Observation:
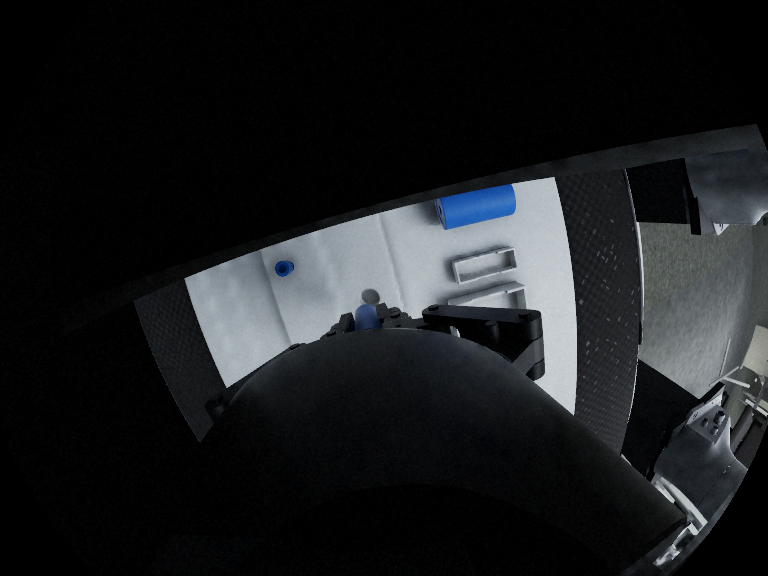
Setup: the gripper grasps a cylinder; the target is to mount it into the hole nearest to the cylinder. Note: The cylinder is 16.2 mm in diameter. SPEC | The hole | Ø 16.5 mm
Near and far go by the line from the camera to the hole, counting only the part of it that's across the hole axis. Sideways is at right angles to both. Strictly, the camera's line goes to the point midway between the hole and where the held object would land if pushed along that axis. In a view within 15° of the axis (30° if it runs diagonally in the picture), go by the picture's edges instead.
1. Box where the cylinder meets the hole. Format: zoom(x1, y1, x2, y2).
zoom(310, 270, 410, 370)
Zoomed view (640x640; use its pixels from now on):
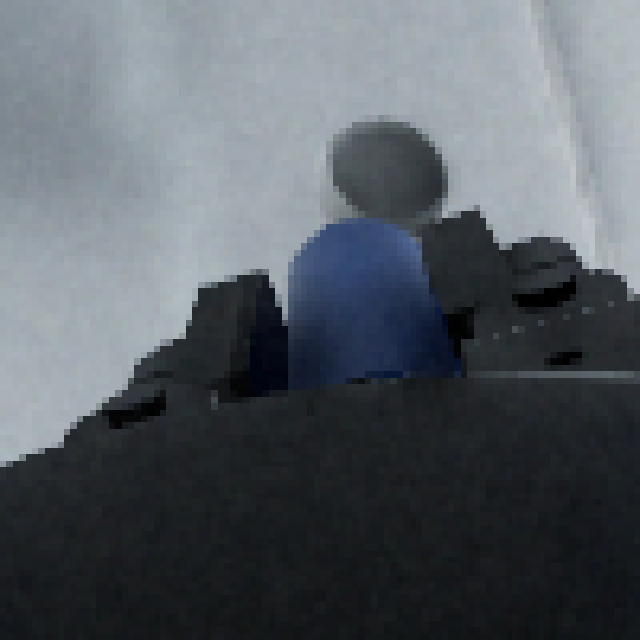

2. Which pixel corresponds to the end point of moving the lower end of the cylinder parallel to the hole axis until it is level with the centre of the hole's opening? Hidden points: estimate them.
(390, 212)

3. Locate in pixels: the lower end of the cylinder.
(359, 288)

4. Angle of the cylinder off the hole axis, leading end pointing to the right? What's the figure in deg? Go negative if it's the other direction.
-9

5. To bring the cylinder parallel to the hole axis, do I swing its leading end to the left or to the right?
Right

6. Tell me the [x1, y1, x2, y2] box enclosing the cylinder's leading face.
[286, 217, 433, 357]

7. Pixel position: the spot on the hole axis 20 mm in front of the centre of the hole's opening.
(361, 223)

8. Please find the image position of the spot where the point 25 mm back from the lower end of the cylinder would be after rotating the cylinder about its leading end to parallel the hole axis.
(330, 363)

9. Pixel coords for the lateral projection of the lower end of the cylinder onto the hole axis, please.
(347, 255)

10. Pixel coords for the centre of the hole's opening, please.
(379, 183)

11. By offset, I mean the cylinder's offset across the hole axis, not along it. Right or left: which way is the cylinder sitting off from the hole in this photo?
right

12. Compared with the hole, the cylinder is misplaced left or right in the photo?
Right
